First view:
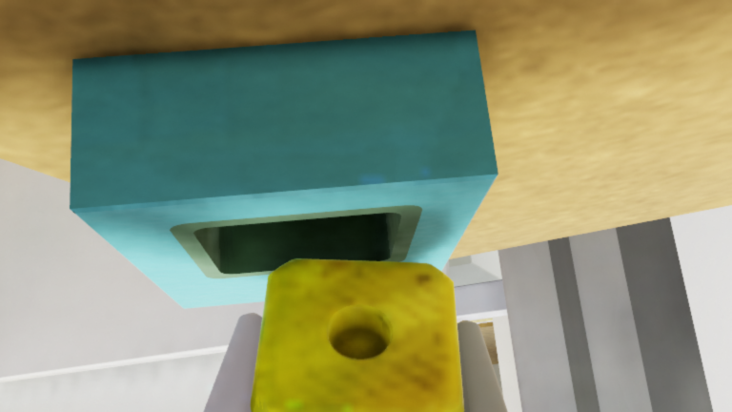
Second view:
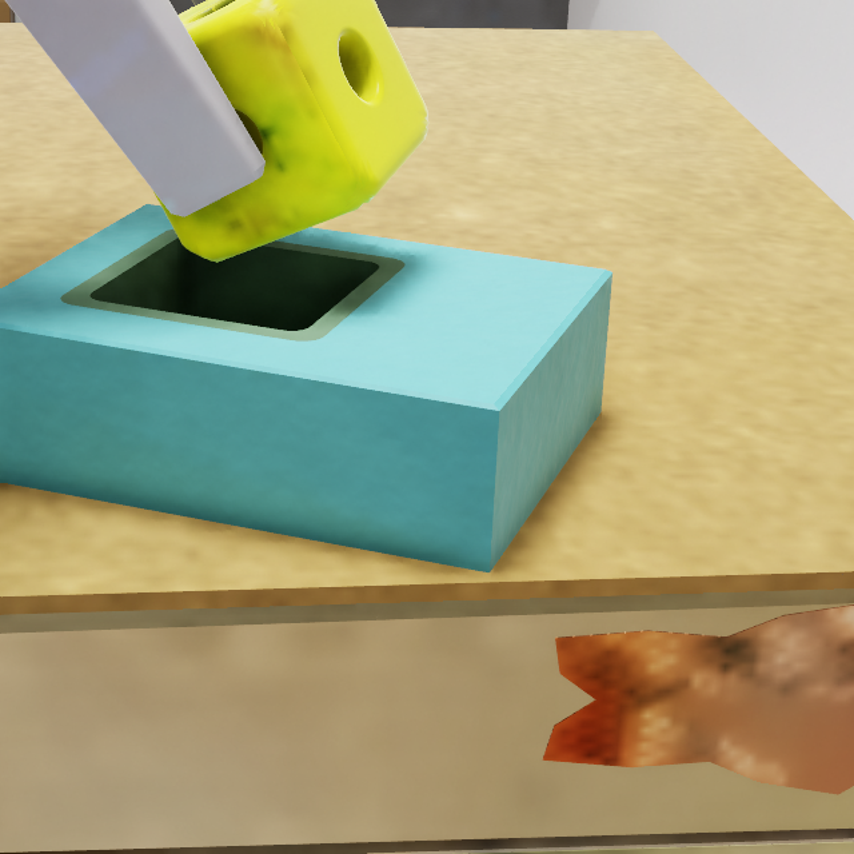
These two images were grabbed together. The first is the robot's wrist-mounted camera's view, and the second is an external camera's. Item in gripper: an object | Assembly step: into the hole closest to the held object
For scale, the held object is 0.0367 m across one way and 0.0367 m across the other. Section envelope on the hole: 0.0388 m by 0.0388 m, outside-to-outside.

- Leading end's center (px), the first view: (359, 310)
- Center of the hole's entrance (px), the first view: (302, 246)
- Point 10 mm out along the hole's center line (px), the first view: (306, 294)
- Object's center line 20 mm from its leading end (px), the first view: (357, 392)
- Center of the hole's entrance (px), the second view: (238, 280)
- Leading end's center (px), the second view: (319, 200)
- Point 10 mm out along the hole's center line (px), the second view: (239, 224)
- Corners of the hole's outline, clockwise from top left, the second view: (82, 298), (183, 234), (384, 263), (302, 333)
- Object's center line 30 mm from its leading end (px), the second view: (237, 41)
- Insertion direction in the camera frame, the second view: [-0.04, 0.92, 0.39]
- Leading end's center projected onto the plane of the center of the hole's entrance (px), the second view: (318, 270)
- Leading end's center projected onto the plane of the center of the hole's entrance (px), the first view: (354, 254)
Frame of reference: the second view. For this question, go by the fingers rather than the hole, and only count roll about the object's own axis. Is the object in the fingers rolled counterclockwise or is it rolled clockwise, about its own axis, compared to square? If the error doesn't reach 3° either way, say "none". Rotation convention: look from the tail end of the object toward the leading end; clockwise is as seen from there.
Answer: none
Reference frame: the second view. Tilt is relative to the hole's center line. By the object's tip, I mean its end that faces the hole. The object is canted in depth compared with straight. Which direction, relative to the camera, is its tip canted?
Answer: Toward the camera
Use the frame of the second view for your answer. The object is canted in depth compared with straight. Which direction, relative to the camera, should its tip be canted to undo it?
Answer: Away from the camera
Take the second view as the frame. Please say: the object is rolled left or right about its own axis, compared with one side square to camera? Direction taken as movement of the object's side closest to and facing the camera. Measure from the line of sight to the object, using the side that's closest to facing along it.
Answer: Left
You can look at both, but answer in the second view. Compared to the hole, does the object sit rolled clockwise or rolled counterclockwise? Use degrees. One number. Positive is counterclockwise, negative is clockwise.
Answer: -1
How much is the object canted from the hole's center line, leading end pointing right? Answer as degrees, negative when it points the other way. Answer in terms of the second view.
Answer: +28
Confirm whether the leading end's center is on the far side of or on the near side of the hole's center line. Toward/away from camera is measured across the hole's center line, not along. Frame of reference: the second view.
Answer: Far side
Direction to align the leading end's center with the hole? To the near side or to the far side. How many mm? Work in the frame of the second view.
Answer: Near side, 6.2 mm
